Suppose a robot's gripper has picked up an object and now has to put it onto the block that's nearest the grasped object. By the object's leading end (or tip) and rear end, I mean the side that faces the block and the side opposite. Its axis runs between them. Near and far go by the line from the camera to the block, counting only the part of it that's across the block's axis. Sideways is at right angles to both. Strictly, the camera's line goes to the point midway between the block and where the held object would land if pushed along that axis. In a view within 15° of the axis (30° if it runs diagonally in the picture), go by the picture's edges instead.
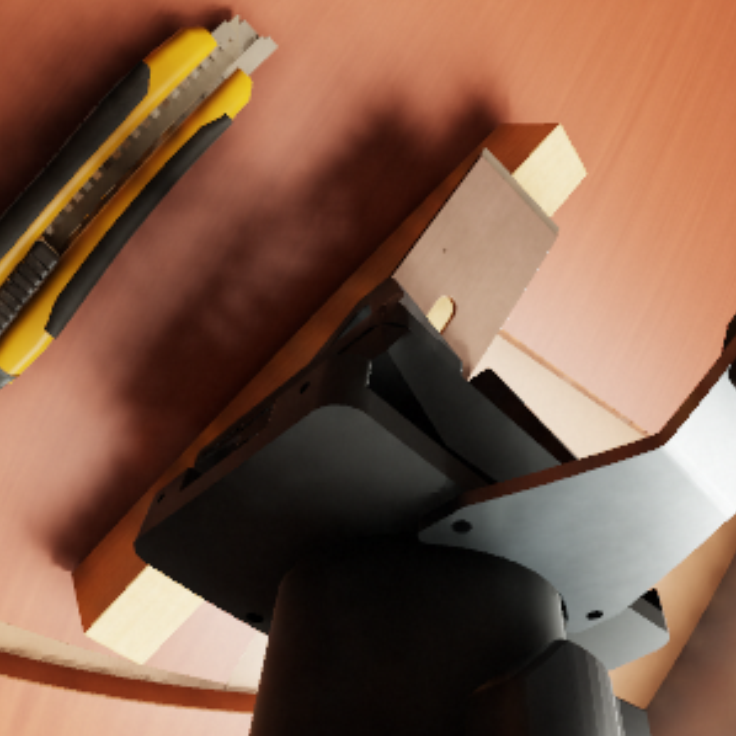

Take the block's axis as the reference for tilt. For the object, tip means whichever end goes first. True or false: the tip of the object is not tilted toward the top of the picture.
True

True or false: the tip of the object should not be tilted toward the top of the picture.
False

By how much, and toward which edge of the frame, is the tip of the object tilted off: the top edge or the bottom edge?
9° toward the bottom edge

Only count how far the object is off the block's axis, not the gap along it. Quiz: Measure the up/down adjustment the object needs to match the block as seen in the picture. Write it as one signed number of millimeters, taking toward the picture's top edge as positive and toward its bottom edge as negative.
-11.3 mm

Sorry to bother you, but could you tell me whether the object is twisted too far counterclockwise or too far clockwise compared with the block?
Counterclockwise

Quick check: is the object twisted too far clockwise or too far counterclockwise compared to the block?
counterclockwise

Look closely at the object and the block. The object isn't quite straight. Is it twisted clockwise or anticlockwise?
anticlockwise

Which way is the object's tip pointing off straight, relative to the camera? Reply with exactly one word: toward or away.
away
